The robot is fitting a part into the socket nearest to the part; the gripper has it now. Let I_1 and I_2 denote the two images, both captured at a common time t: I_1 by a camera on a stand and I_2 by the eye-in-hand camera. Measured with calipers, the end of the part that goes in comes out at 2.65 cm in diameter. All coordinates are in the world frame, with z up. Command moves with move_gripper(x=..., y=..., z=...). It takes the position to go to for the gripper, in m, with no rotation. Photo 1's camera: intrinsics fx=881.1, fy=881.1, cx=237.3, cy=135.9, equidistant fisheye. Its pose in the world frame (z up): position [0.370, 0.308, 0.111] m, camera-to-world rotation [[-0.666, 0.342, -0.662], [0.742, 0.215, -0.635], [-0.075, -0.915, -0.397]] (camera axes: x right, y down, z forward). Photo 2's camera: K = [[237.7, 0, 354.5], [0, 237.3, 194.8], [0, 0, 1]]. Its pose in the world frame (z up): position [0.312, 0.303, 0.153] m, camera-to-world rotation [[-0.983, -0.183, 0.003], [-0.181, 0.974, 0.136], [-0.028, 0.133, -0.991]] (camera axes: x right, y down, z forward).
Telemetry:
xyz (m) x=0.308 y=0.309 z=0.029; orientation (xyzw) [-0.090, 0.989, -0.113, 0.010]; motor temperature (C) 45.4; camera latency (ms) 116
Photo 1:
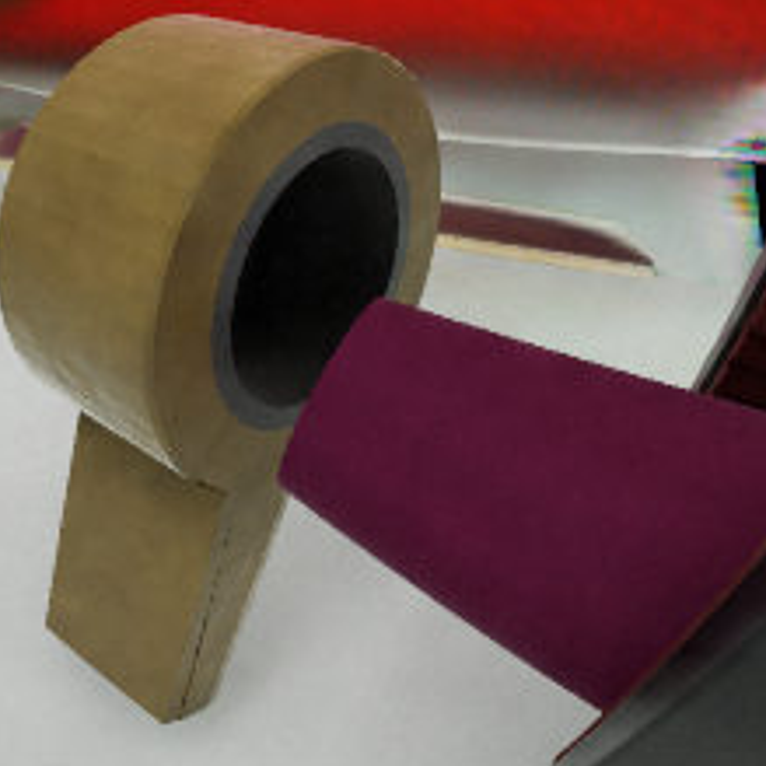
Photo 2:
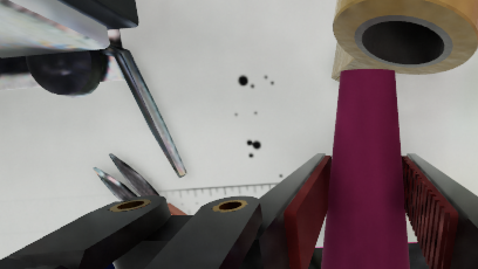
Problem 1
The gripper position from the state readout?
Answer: x=0.308 y=0.309 z=0.029
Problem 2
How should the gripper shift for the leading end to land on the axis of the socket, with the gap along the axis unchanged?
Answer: move_gripper(x=0.297, y=0.309, z=0.033)
